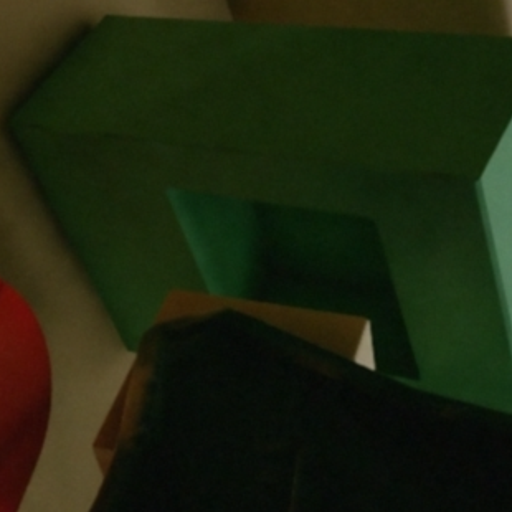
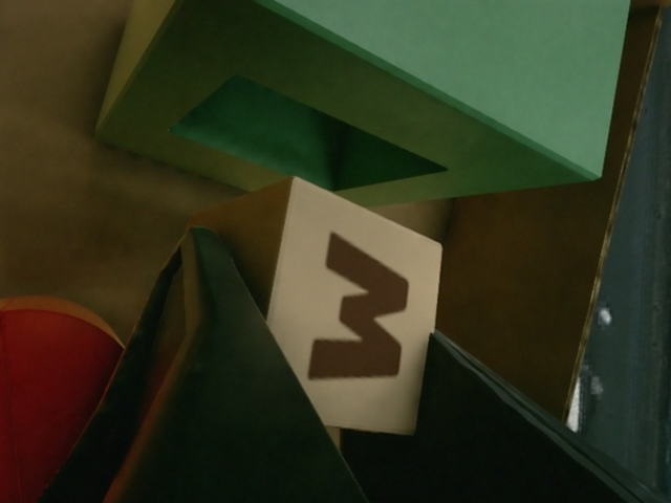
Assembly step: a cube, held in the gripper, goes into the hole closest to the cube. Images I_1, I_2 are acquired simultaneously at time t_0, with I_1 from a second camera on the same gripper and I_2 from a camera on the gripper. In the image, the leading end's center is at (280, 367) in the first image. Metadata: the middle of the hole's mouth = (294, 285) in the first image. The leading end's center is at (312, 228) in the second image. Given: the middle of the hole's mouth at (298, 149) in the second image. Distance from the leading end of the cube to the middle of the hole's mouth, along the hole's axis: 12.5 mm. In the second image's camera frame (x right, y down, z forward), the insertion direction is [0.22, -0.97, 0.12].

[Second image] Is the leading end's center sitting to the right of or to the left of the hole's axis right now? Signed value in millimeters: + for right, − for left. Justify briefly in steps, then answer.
Leading end at (312, 228), hole at (298, 149)
Gap along the axis ≈ 12.5 mm
Pushed straight in, it lands at (329, 156)
Its miss has a component of 32.1 px right
Scale that way ≈ 6.01 px/mm
Offset = 32.1 / 6.01 = 5.3 mm
=> +5.3
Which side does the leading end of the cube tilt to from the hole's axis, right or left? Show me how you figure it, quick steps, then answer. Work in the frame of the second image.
Leading end at (312, 228)
20 mm back along its center line: (291, 350)
If it were straight, that would be at (284, 348)
The difference has a component of 6.7 px right
At about 6.38 px/mm, that's 6.7 / 6.38 = 1.1 mm
Its tail end leans asin(1.1 / 20) = 3° that way, so its leading end points left
=> Left
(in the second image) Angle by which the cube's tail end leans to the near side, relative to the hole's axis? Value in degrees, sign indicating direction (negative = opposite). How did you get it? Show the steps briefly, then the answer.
Leading end at (312, 228)
20 mm back along its center line: (291, 350)
If it were straight, that would be at (284, 348)
The difference has a component of 1.7 px to the near side
At about 0.54 px/mm, that's 1.7 / 0.54 = 3.1 mm
Its tail end leans asin(3.1 / 20) = 9° that way, so its leading end points to the far side
=> +9
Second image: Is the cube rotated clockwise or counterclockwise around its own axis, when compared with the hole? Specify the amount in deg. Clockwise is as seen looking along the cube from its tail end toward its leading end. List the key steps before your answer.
Across its leading end, its midline runs from (233, 196) to (377, 254)
Matched to the hole, that would run from (227, 199) to (384, 253)
So it's rolled about 8° clockwise
=> Clockwise, 8°
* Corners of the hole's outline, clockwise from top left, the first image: (164, 187), (374, 218), (422, 382), (229, 339)
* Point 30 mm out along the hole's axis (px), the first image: (202, 434)
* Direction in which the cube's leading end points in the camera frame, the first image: [0.32, -0.67, 0.67]
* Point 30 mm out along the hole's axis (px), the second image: (255, 325)
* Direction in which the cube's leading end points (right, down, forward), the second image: [0.15, -0.95, 0.27]
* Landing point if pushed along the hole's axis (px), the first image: (315, 308)
